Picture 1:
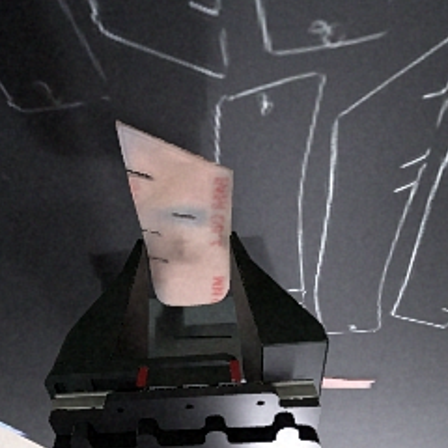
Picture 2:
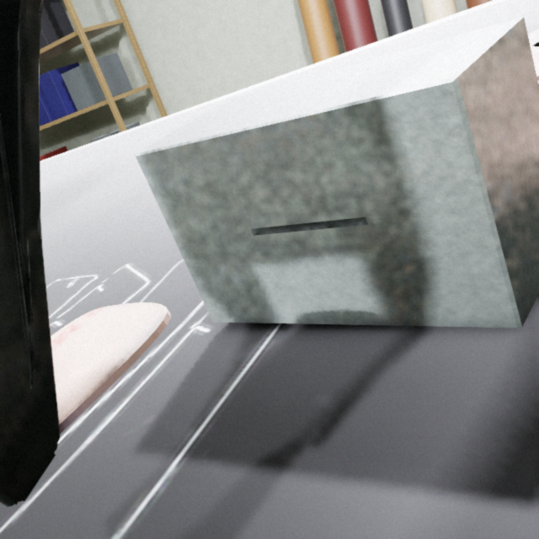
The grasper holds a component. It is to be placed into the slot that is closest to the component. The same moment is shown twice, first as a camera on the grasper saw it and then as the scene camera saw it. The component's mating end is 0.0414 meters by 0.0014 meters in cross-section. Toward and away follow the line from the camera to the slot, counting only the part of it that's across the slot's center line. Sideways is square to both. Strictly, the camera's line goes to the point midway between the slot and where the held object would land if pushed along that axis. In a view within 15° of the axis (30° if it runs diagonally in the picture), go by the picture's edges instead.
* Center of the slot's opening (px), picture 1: (202, 337)
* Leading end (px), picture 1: (195, 304)
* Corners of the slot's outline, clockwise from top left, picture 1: (173, 336), (231, 335), (231, 338), (173, 339)
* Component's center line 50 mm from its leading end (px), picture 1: (181, 238)
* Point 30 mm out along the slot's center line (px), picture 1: (197, 315)
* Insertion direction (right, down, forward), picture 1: [0.18, 0.57, 0.81]
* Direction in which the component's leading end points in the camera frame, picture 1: [0.18, 0.63, 0.76]
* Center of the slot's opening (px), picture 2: (305, 226)
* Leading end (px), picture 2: (130, 305)
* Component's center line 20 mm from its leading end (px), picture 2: (68, 365)
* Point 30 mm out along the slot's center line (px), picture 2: (248, 279)
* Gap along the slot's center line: 64 mm
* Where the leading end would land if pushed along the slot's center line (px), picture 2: (279, 185)
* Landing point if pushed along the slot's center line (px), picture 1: (206, 354)

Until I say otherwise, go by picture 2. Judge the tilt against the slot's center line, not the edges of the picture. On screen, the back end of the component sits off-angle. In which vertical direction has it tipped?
Down

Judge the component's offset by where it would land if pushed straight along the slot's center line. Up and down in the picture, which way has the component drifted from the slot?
Up

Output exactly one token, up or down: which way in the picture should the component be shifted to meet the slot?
down

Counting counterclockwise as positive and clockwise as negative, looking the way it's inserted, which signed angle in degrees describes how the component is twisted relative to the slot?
4°

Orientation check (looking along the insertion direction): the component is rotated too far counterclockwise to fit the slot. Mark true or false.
True
